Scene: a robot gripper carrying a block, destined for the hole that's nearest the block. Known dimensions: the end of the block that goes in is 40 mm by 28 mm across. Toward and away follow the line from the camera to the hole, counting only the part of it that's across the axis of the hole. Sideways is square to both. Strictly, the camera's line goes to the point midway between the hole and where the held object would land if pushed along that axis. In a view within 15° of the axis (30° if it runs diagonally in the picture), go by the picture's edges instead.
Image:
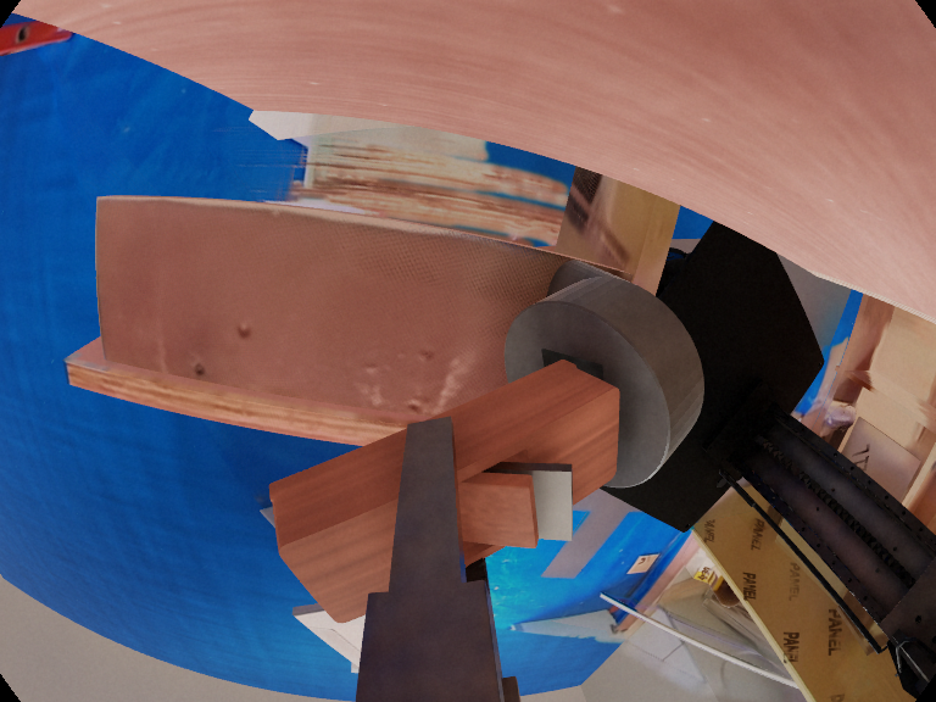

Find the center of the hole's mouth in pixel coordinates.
(575, 402)

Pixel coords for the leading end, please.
(590, 418)

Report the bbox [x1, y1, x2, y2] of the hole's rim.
[540, 347, 607, 456]

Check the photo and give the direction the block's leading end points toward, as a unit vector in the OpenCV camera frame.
[0.87, -0.34, 0.36]

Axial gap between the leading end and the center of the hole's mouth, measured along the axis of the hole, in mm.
4.9 mm

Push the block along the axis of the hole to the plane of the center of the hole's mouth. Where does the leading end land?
(598, 411)

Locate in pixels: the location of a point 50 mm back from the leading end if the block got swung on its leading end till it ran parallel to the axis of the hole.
(487, 499)

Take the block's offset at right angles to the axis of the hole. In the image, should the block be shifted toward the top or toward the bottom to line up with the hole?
Toward the top

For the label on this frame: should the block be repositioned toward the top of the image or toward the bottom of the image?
Top

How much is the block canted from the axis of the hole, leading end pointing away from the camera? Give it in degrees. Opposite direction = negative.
-4

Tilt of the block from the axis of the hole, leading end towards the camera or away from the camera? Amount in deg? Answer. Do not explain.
Towards, 4°

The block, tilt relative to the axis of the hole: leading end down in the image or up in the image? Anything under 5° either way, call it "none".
Down

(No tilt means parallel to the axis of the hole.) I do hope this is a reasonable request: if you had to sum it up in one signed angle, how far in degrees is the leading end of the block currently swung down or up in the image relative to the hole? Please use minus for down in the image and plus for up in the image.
-8°

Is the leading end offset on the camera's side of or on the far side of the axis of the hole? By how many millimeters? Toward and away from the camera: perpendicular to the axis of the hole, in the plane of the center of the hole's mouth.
Camera's side, 7.9 mm

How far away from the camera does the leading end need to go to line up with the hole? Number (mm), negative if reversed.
7.9

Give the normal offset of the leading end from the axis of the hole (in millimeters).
11.4 mm

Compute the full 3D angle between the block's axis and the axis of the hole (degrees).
9°
